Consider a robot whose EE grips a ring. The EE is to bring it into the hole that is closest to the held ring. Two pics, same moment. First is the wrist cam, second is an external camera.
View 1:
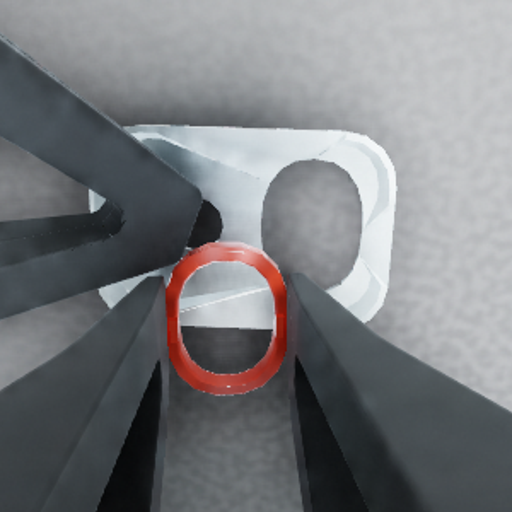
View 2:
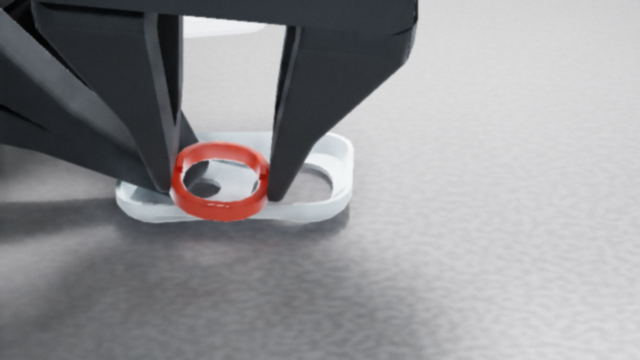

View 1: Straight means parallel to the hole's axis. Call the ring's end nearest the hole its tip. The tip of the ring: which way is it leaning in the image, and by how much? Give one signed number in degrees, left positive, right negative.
7°

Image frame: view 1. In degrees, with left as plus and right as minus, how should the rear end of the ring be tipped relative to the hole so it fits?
+7°

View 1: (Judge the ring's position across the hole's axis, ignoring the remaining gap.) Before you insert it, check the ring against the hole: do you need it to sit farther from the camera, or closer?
Closer

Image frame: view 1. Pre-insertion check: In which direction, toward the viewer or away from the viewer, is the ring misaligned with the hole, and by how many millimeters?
Away from the viewer, 15 mm

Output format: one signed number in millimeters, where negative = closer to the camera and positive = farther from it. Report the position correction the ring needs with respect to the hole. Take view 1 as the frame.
-15
